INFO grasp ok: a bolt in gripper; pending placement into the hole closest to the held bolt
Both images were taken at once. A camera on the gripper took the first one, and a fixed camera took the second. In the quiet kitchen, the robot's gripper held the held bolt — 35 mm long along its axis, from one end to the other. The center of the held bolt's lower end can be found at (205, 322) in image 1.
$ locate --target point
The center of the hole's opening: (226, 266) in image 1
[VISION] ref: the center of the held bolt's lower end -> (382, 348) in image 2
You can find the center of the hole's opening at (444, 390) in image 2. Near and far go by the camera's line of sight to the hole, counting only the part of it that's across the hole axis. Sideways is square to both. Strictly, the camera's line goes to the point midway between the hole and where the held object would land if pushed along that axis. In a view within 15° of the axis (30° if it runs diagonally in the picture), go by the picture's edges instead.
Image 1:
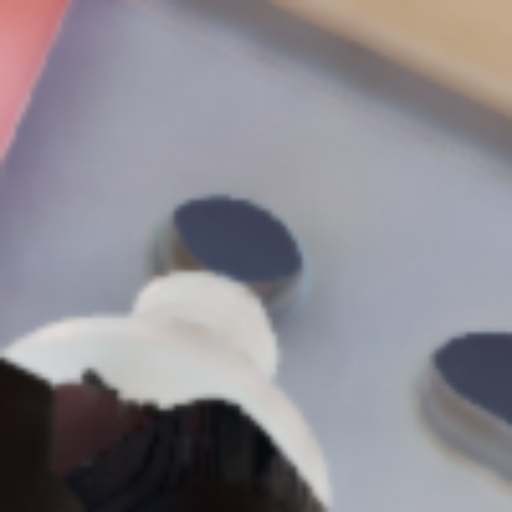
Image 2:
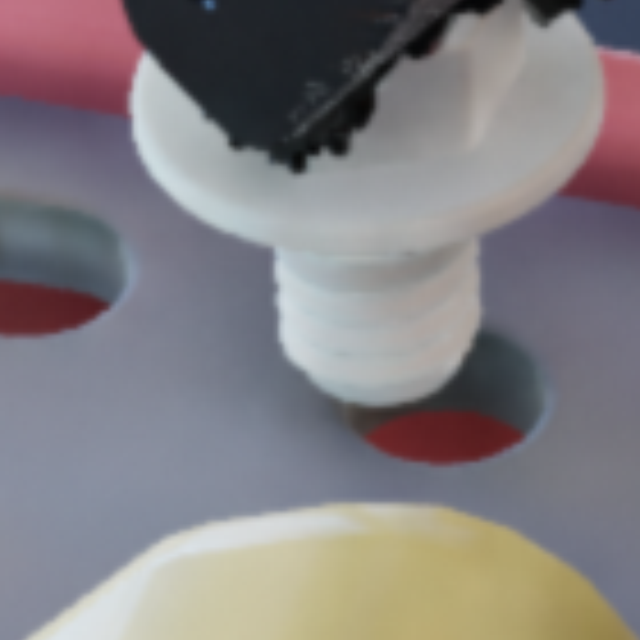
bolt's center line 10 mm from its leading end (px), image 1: (178, 383)
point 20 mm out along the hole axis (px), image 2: (437, 187)
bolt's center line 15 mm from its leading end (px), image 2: (373, 193)
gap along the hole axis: 4 mm
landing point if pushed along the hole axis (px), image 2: (384, 384)
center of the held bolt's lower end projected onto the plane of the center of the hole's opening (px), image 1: (214, 301)
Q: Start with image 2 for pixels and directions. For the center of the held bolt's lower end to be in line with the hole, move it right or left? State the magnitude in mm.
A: right, 4 mm
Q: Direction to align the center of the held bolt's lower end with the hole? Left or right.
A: right
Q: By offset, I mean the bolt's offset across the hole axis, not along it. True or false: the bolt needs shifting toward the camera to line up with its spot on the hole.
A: True
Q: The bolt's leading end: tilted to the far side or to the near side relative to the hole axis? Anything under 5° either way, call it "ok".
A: ok
